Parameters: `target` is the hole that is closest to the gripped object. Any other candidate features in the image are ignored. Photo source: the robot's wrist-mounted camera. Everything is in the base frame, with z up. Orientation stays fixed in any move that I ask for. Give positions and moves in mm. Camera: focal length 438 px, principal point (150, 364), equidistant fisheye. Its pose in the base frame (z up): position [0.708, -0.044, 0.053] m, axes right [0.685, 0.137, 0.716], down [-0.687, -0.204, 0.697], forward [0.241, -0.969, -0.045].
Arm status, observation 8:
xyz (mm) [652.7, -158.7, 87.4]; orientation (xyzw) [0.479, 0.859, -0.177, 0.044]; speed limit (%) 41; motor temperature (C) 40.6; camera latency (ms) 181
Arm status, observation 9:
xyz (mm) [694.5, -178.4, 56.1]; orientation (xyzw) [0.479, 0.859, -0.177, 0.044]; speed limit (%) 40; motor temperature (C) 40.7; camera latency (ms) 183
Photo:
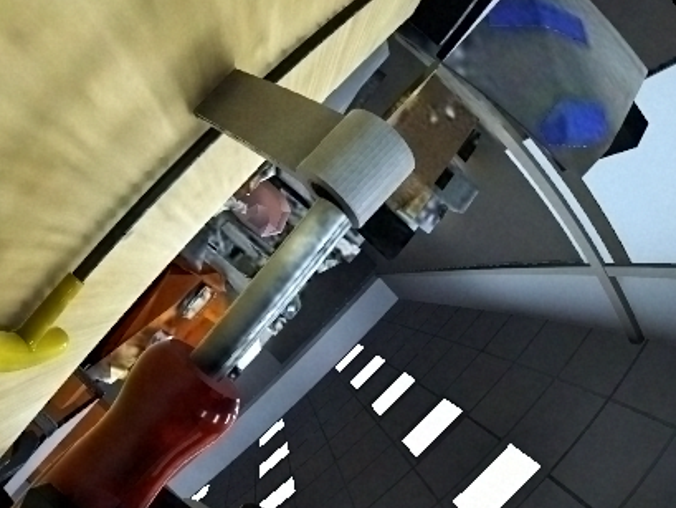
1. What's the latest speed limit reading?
40%
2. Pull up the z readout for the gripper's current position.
56.1 mm
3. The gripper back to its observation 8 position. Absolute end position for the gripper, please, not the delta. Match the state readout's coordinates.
[652.7, -158.7, 87.4]
